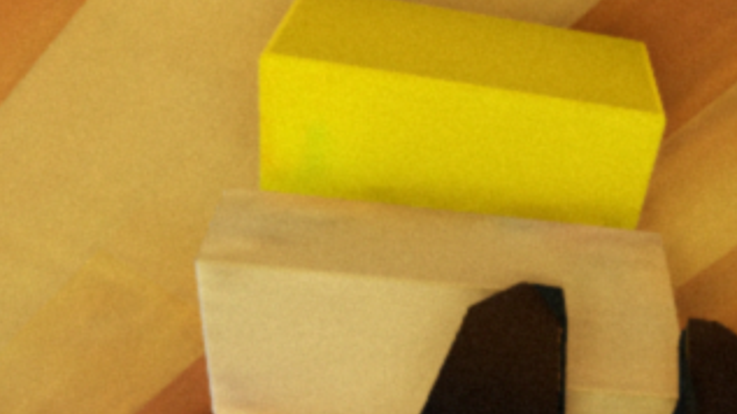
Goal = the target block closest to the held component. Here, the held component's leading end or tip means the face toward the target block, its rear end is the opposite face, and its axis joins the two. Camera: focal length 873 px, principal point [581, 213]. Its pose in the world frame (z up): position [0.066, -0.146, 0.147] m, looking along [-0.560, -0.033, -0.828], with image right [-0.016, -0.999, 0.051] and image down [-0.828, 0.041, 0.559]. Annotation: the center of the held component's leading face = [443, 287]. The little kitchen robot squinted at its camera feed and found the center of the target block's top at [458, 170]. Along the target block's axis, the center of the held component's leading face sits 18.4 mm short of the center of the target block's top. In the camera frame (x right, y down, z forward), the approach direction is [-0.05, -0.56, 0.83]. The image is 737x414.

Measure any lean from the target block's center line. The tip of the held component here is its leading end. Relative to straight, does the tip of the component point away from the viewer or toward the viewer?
toward

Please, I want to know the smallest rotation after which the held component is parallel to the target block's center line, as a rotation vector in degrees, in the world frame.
[0, 5, 0]

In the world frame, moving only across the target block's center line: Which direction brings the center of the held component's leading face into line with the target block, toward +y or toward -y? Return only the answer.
-y

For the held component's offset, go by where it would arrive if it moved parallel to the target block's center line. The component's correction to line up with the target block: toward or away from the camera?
Toward

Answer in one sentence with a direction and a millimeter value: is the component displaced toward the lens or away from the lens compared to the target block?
It is displaced 8.3 mm away from the lens.

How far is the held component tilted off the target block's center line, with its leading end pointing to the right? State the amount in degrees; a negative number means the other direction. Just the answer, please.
-1

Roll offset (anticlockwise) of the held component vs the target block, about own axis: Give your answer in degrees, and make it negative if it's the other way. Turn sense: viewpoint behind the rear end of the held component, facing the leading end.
1

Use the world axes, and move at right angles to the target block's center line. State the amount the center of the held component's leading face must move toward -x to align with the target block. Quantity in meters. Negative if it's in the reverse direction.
-0.0081

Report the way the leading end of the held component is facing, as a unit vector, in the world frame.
[0.09, 0.00, -1.00]

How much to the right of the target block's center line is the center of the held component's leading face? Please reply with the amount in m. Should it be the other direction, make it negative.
-0.0001
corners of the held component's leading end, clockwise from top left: [225, 184], [662, 231], [618, 370], [239, 339]
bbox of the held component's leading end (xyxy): [225, 184, 662, 370]
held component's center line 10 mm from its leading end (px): [438, 339]
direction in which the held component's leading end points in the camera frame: [-0.05, -0.63, 0.78]
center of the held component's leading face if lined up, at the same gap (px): [449, 240]
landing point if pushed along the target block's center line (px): [452, 214]
